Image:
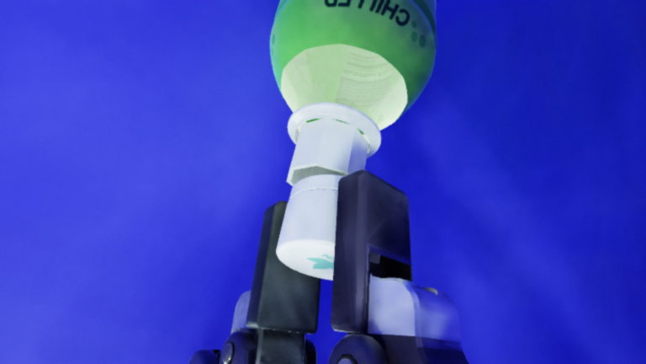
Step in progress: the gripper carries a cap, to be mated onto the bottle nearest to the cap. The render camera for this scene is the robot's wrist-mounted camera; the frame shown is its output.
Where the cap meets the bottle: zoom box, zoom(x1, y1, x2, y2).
zoom(210, 100, 410, 300)
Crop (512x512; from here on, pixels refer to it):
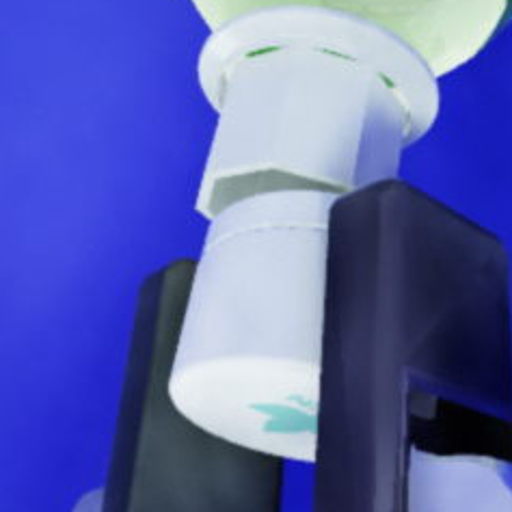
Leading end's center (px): (327, 258)
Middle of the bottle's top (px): (289, 215)
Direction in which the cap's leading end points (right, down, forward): [0.17, -0.82, 0.54]
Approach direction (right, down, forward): [0.19, -0.86, 0.47]
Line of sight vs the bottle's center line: 62 degrees
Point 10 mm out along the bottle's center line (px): (274, 289)
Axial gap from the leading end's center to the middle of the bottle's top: 4.1 mm
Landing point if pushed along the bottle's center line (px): (332, 229)
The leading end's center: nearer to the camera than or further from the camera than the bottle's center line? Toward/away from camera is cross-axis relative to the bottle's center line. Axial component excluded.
Further
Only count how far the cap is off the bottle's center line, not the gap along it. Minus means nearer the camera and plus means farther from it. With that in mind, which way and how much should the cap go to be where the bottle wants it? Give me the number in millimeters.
-1.3 mm
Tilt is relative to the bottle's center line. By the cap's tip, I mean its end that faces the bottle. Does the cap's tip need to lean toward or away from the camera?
It needs to lean toward the camera.
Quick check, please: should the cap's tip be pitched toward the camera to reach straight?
Yes
